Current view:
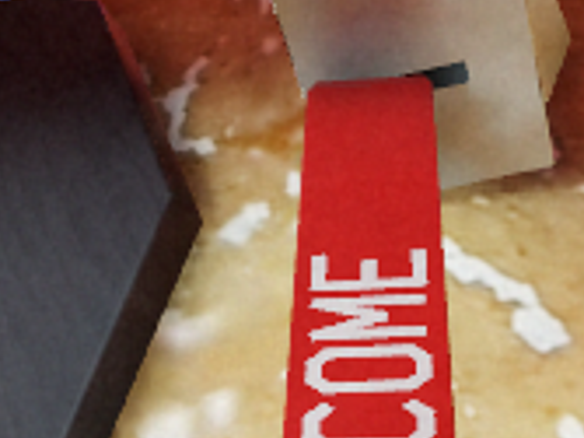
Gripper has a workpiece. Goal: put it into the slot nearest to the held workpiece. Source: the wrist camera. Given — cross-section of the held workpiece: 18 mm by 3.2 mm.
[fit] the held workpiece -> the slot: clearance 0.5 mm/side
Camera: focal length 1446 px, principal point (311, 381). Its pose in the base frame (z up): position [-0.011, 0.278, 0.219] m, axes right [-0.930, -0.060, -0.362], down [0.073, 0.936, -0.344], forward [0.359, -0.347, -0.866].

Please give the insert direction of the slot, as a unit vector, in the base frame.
[0.22, -0.94, -0.25]
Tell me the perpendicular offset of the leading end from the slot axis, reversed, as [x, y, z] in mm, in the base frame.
[-4.3, -0.1, -3.2]
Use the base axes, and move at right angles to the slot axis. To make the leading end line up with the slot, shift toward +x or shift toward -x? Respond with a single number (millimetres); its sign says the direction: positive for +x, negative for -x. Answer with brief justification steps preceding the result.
Move to the right ≈ 4.9 mm, along [-0.96, -0.15, -0.25]
Move away from the viewer ≈ 2.1 mm, along [0.19, 0.29, -0.94]
x: 4.9 × -0.96 + 2.1 × 0.19 = -4.3 mm
Answer: -4.3
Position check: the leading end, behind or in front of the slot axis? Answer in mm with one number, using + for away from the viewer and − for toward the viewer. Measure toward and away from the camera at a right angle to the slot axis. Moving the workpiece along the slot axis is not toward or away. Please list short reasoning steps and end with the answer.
Leading end at (370, 82), slot at (404, 85)
Gap along the axis ≈ 0.6 mm
Pushed straight in, it lands at (369, 79)
Its miss has a component of 11.2 px toward the viewer
Scale that way ≈ 5.32 px/mm
Offset = 11.2 / 5.32 = 2.1 mm
Answer: -2.1
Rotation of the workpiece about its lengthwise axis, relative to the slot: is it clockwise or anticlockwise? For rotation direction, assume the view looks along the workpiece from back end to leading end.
Clockwise
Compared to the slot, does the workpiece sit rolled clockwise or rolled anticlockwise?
Clockwise
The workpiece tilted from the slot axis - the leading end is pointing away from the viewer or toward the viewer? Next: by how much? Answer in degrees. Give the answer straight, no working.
Away, 12 degrees
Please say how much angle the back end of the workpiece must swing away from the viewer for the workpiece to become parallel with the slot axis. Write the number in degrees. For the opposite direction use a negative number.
12
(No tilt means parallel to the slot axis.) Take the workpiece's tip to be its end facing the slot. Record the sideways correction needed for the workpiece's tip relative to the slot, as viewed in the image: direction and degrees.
Left, 3°
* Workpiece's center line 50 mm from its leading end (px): (369, 284)
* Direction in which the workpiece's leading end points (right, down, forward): [0.03, -0.64, 0.77]
